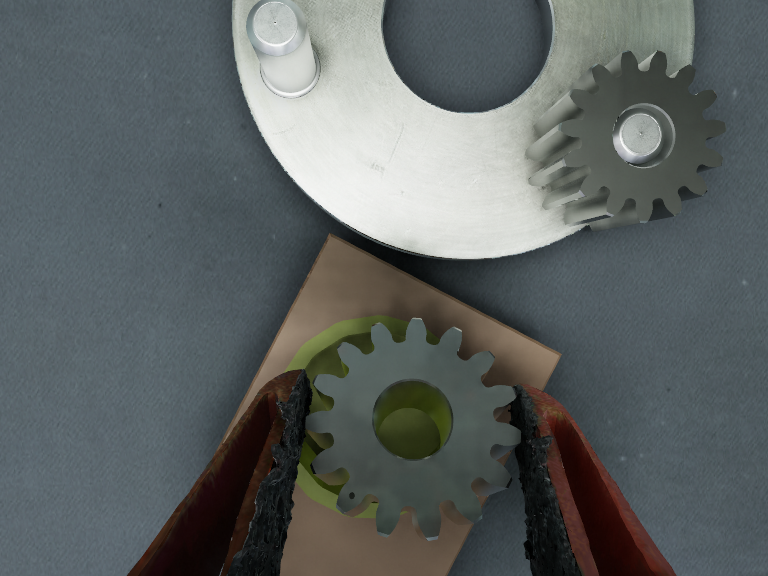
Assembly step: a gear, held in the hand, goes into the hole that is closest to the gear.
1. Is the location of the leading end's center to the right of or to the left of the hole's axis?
right
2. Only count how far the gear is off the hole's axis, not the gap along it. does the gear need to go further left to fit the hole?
yes
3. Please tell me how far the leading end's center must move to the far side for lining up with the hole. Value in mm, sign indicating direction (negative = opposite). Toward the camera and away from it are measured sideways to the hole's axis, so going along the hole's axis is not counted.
-3
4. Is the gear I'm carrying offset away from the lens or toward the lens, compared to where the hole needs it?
It's offset away from the lens.
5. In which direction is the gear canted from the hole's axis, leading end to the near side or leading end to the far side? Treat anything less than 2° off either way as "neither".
far side
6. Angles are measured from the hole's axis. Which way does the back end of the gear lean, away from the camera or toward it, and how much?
Toward the camera, 28 degrees.
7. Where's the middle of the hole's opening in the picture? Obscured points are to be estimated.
(375, 417)
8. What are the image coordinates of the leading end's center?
(408, 439)
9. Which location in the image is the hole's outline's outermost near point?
(358, 332)
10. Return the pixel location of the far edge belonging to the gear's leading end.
(431, 536)
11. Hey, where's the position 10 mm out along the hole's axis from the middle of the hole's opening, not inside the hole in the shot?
(376, 429)
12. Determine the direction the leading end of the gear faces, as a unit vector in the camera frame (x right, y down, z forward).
[0.02, 0.44, 0.90]
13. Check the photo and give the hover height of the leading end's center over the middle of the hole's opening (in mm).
12
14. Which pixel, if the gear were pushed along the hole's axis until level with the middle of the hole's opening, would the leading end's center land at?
(404, 424)
